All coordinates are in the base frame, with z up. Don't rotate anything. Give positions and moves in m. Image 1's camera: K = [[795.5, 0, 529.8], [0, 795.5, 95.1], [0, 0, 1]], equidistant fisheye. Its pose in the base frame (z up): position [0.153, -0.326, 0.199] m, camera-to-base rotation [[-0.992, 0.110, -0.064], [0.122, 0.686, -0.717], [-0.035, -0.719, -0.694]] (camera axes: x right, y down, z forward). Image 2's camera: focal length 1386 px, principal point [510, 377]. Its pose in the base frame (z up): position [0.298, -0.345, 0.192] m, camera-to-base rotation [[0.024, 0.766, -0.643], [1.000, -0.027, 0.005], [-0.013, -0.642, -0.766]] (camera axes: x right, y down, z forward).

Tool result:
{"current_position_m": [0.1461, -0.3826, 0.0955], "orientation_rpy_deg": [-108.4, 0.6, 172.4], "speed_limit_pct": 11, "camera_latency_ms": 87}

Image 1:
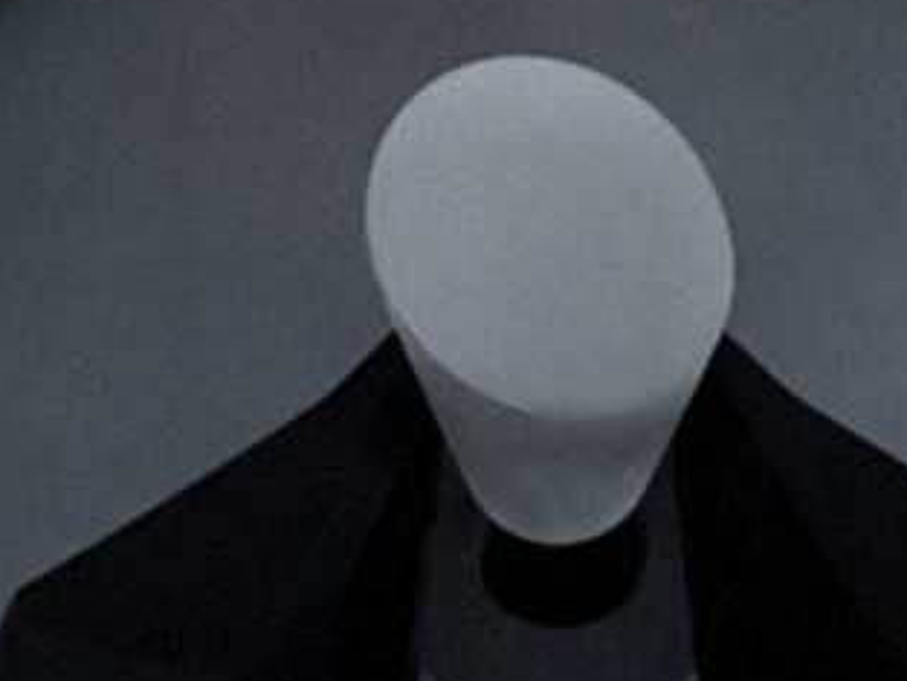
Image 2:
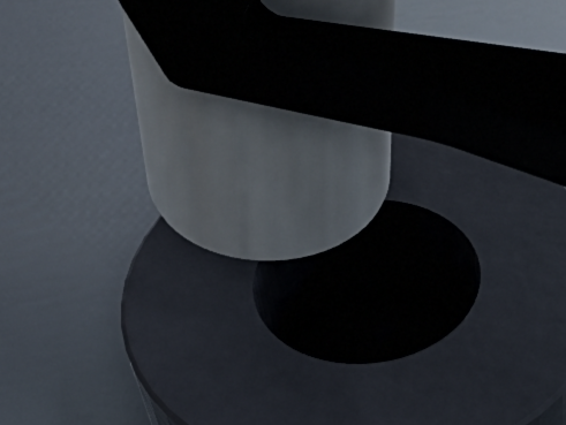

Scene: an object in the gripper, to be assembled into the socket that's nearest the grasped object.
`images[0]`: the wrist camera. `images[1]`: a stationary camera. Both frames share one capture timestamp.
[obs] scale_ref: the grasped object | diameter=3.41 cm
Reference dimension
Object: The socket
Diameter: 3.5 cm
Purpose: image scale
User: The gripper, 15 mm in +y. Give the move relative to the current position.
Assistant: [0.0000, 0.0150, 0.0000]
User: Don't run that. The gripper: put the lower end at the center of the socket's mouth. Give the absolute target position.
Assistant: [0.1474, -0.3705, 0.0763]
